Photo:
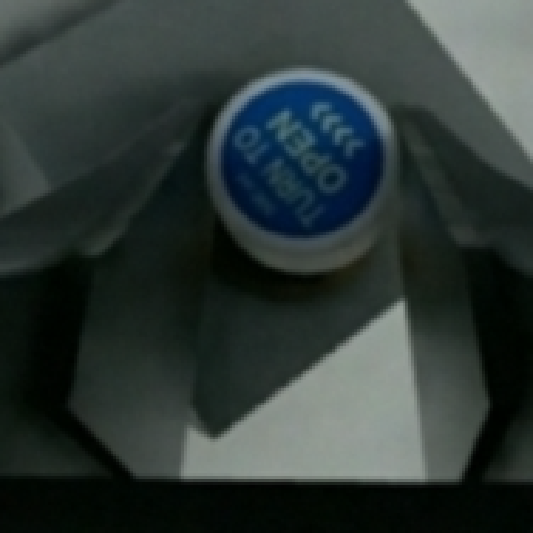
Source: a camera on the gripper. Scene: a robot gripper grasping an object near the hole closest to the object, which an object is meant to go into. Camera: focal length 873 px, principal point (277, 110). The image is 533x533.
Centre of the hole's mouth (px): (284, 195)
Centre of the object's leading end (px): (306, 183)
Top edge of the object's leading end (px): (305, 99)
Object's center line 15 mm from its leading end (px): (301, 158)
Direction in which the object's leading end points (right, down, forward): [0.07, 0.33, 0.94]
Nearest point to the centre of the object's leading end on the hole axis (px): (298, 170)
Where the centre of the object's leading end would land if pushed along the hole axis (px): (291, 207)
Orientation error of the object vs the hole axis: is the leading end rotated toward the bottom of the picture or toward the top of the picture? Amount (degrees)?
Down, 1°
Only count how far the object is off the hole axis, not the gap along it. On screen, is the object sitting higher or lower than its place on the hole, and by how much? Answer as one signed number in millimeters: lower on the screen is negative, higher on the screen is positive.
-2 mm
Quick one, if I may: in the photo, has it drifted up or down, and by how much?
Down, 2 mm
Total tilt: 11°
